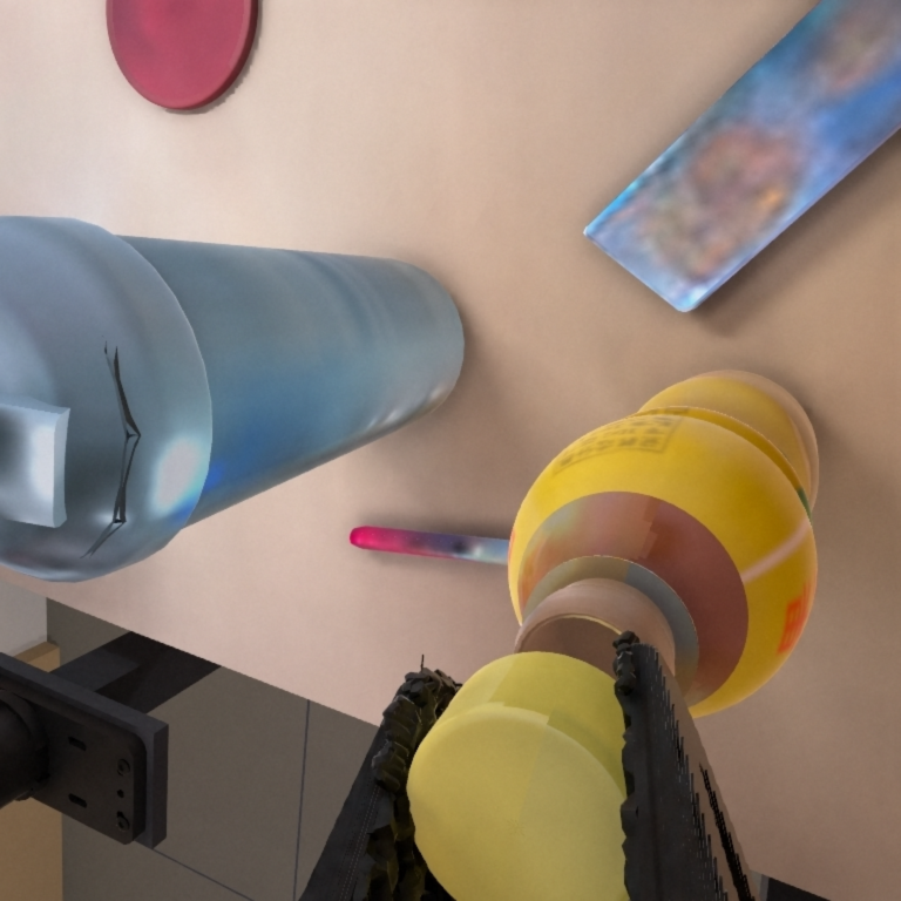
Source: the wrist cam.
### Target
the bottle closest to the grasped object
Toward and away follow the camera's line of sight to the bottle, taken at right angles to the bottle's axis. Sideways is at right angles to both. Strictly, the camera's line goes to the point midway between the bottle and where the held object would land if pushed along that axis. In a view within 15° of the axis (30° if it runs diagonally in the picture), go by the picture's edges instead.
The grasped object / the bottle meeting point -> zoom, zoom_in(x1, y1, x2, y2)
zoom_in(380, 461, 820, 901)
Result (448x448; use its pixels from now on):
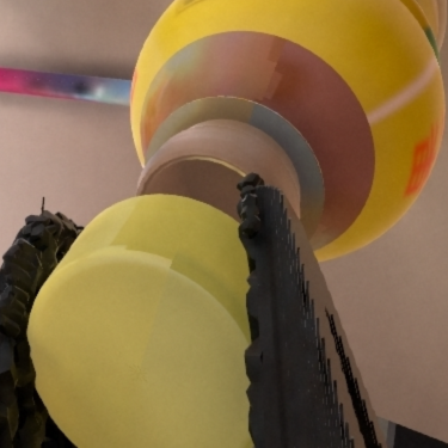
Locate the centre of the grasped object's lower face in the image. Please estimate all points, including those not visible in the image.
(174, 301)
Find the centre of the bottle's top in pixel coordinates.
(205, 223)
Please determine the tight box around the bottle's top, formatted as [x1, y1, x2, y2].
[134, 150, 282, 294]
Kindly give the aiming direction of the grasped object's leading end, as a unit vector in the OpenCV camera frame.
[0.36, -0.14, 0.92]
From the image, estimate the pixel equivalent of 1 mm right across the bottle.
6.4
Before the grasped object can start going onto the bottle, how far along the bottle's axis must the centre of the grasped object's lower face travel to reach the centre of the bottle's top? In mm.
25.7 mm
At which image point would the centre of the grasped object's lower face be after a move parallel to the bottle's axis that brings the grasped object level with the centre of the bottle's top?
(223, 219)
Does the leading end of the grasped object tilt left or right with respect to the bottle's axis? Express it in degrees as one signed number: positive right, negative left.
-2.2
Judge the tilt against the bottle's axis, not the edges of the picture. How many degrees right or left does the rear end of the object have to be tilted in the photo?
2.2° left.
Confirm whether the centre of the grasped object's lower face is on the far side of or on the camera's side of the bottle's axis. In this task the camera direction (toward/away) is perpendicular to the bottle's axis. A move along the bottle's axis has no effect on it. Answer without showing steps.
Camera's side
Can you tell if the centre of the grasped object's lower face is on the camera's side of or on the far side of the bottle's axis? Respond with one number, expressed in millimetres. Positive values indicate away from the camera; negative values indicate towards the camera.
-2.5
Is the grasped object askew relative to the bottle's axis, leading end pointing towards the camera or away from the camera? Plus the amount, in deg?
Away, 4.2 degrees
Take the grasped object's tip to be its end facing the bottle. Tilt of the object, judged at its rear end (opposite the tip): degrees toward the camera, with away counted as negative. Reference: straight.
4.2°
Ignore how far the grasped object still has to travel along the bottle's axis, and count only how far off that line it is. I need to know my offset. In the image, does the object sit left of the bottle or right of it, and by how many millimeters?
Right of it, 2.1 mm
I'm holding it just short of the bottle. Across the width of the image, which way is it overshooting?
To the right.
